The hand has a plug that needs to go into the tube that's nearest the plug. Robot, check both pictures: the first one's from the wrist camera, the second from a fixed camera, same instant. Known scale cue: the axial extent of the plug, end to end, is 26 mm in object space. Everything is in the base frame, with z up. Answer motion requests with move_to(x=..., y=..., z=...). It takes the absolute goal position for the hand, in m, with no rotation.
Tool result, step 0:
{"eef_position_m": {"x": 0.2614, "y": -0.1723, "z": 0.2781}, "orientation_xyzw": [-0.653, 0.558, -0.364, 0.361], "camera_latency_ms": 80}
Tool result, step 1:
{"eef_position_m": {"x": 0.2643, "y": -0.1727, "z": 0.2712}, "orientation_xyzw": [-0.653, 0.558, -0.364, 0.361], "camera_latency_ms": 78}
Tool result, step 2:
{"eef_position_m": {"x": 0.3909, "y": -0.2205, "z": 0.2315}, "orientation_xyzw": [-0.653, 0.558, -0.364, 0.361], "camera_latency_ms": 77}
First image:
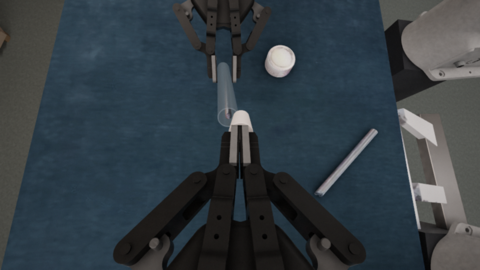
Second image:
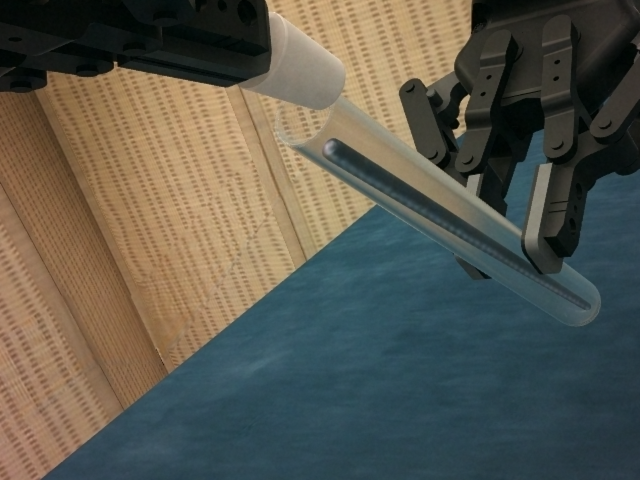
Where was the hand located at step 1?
{"x": 0.2643, "y": -0.1727, "z": 0.2712}
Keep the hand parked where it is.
move_to(x=0.3909, y=-0.2205, z=0.2315)
